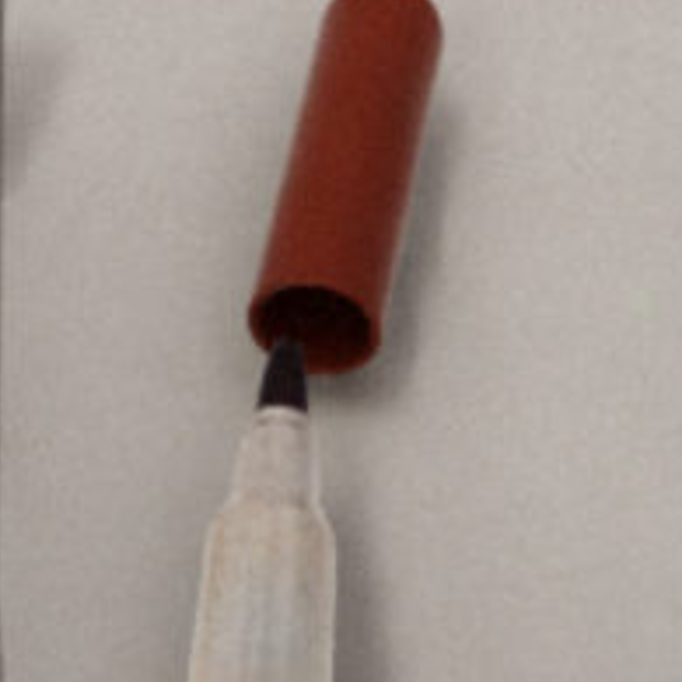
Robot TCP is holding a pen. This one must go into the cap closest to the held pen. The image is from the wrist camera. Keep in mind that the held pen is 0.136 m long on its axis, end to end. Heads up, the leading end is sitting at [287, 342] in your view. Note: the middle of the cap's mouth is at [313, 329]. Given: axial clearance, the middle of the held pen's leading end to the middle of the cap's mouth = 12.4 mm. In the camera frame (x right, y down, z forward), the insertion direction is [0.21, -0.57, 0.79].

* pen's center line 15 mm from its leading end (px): [272, 527]
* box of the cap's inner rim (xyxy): [257, 287, 370, 370]
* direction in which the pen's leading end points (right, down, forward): [0.09, -0.63, 0.77]
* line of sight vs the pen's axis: 50°
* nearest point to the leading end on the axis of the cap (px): [284, 450]
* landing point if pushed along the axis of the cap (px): [316, 223]
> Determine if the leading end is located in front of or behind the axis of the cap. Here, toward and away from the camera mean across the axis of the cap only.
in front
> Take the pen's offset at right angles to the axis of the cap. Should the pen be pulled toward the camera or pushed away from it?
pushed
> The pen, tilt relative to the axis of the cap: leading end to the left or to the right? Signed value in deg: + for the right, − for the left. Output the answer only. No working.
-7
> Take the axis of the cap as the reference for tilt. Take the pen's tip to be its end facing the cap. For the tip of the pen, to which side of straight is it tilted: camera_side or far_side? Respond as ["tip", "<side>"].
["tip", "camera_side"]
